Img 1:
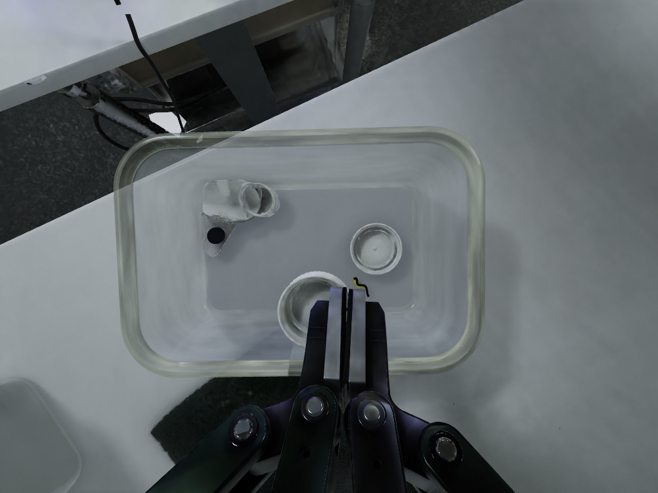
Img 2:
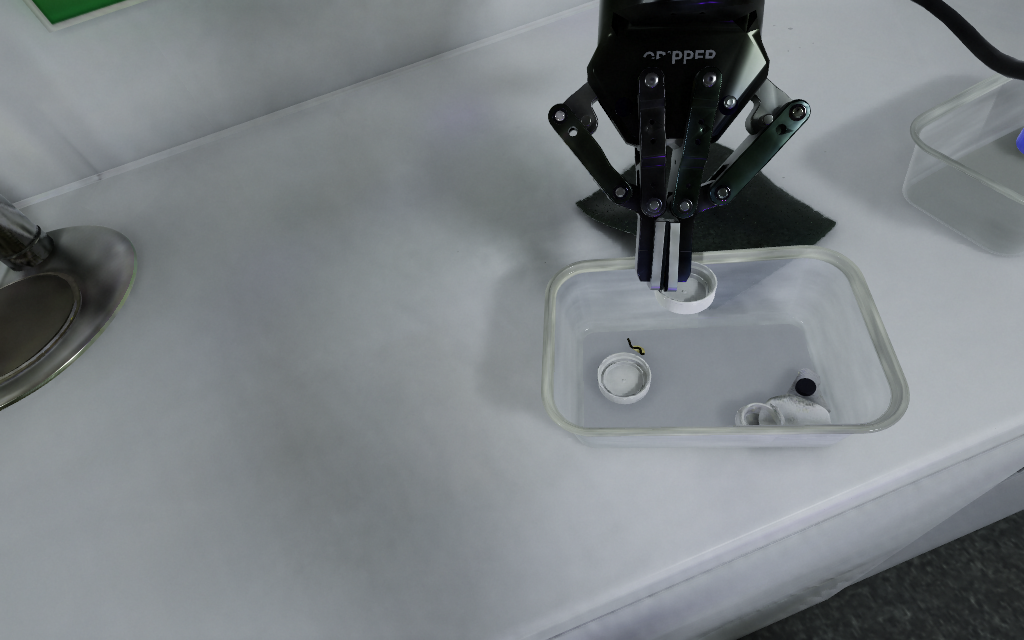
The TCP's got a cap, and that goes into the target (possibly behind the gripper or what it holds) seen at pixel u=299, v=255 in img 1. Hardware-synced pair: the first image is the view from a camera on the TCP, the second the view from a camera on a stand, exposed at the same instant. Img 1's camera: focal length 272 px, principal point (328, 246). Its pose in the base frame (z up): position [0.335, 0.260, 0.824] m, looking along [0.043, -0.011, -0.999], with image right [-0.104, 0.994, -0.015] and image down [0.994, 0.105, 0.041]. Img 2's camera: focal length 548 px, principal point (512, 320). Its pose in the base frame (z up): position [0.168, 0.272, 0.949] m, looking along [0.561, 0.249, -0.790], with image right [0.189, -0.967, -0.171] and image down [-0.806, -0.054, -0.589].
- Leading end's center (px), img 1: (317, 305)
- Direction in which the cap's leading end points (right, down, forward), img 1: [0.03, -0.12, 0.99]
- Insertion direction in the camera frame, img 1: [0.02, -0.04, 1.00]
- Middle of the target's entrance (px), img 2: (704, 332)
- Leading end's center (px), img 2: (684, 293)
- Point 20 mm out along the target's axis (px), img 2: (708, 309)
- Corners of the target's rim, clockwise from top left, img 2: (551, 265), (845, 246), (916, 424), (546, 429)
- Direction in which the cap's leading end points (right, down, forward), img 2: [0.15, 0.65, 0.75]
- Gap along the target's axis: 6.5 mm
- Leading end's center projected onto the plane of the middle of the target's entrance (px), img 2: (683, 300)
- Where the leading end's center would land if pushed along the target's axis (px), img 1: (318, 301)
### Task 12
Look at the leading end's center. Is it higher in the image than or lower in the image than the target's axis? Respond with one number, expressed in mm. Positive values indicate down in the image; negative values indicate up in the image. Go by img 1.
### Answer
22.1
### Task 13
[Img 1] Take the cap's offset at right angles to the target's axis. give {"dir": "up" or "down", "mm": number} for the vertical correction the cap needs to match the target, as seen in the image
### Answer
{"dir": "up", "mm": 22.1}
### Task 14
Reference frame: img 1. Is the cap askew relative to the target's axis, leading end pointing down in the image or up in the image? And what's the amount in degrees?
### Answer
Up, 4°
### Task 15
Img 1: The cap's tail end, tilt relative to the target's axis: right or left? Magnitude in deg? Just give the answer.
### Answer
Left, 1°
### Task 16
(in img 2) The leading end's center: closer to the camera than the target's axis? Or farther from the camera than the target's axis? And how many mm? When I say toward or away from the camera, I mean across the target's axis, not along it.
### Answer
Farther, 19.7 mm
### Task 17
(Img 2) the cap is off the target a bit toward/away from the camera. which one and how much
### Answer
away, 19.7 mm
